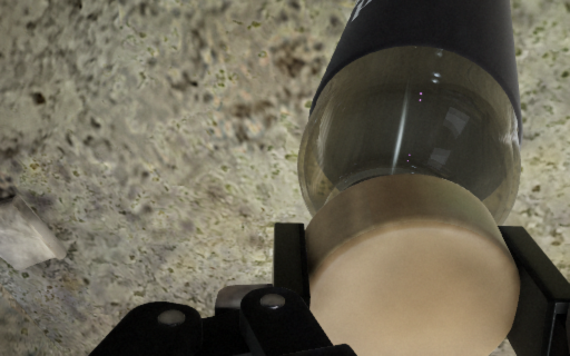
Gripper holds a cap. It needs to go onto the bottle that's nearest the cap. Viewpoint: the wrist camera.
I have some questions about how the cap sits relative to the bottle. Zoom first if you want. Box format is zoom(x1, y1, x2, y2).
zoom(270, 66, 560, 356)
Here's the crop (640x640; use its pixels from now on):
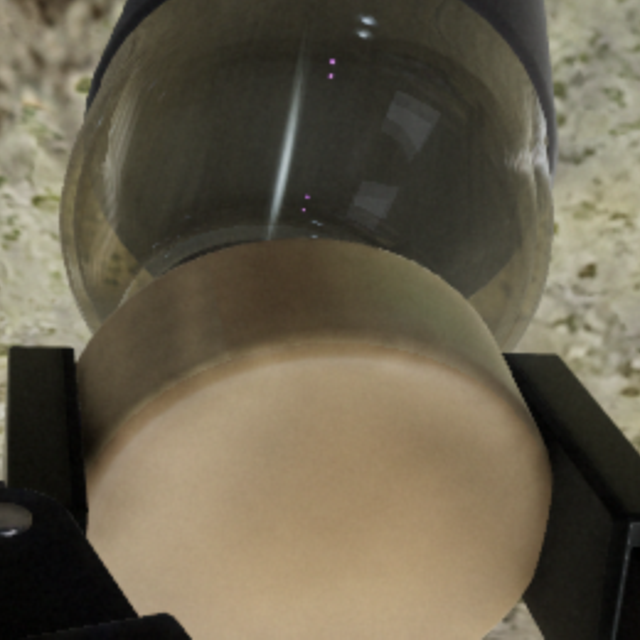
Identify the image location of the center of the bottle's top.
(274, 364)
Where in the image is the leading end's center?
(279, 418)
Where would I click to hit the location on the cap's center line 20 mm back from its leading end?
(308, 536)
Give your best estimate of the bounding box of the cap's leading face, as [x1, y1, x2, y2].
[59, 230, 500, 581]
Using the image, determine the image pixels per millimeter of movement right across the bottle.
8.3
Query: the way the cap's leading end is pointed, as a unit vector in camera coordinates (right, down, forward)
[-0.01, -0.51, 0.86]
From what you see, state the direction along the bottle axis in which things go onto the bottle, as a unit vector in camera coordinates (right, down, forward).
[0.24, -0.54, 0.80]
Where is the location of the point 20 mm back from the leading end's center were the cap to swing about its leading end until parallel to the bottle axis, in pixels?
(259, 541)
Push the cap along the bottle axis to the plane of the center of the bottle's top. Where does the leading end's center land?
(290, 345)
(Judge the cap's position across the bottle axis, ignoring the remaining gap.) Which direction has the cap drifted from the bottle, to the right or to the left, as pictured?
It has drifted to the right.
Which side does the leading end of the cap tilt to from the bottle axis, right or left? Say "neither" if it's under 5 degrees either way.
Left
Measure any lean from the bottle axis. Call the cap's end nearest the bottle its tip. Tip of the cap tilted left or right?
Left
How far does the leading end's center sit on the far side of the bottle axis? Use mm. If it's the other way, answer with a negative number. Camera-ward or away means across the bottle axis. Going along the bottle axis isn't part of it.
-3.3
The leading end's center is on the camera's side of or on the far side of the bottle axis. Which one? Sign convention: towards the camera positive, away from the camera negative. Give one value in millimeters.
+3.3
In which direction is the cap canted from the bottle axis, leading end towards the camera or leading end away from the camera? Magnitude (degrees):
Away, 4 degrees
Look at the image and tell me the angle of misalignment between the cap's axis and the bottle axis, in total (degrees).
14 degrees
